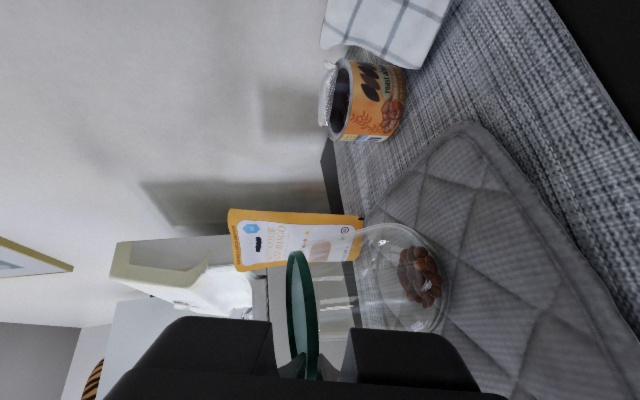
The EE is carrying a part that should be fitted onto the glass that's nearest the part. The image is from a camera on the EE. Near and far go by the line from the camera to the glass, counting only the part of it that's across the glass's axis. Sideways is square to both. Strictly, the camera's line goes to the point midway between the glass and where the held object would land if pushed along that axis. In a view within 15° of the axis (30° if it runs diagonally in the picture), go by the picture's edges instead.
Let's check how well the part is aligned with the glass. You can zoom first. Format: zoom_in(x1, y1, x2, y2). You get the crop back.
zoom_in(190, 140, 450, 400)
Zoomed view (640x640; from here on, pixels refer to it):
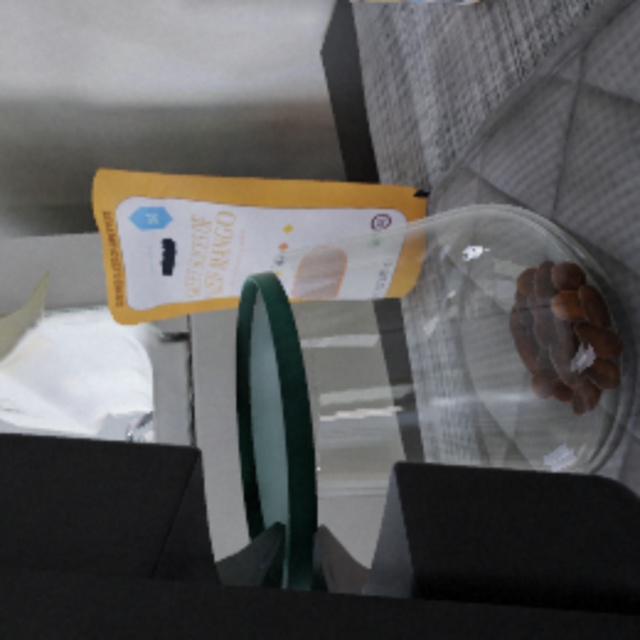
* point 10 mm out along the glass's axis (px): (254, 372)
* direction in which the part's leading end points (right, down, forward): [0.96, -0.01, 0.27]
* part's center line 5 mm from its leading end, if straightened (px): (260, 426)
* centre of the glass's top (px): (287, 367)
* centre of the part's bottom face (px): (277, 423)
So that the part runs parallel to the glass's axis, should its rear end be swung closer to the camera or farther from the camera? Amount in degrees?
1 deg farther
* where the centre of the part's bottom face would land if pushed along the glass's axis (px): (290, 421)
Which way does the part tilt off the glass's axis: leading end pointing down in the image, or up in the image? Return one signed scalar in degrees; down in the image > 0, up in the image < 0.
1
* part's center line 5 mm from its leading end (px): (260, 425)
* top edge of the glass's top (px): (274, 253)
